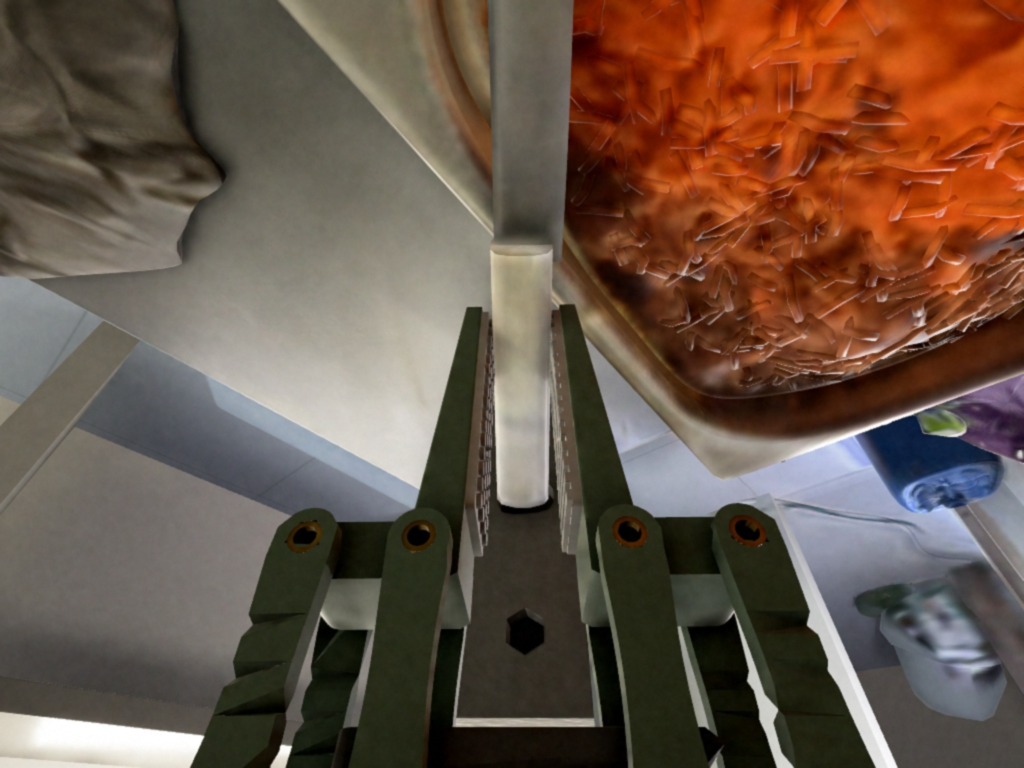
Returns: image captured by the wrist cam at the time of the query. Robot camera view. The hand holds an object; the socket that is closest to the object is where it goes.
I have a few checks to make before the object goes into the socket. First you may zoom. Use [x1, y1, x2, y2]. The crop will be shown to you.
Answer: [390, 380, 610, 600]
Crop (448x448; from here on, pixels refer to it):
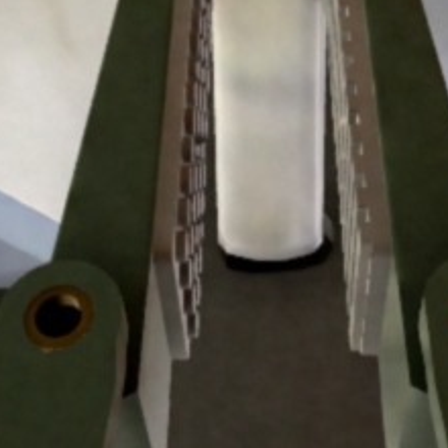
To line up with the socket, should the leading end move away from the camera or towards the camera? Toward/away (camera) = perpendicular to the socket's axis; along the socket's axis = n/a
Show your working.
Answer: Leading end at (270, 246), socket at (275, 238)
Gap along the axis ≈ 10.7 mm
Pushed straight in, it lands at (276, 270)
Its miss has a component of 31.1 px towards the camera
Scale that way ≈ 3.97 px/mm
Offset = 31.1 / 3.97 = 7.8 mm
=> away
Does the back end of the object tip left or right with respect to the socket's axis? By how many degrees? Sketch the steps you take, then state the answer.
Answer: Leading end at (270, 246)
50 mm back along its center line: (269, 86)
If it were straight, that would be at (235, 101)
The difference has a component of 35.6 px right
At about 5.64 px/mm, that's 35.6 / 5.64 = 6.3 mm
Its back end leans asin(6.3 / 50) = 7° that way, so its leading end points left
=> 7 degrees right
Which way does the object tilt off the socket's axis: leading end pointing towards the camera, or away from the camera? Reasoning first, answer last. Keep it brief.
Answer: If it were straight, the object would be seen about 31° from end-on
It's seen about 34° from end-on
Its back end leans 34 - 31 = 3° away from the camera, so its leading end points towards the camera
=> towards
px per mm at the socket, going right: 4.4
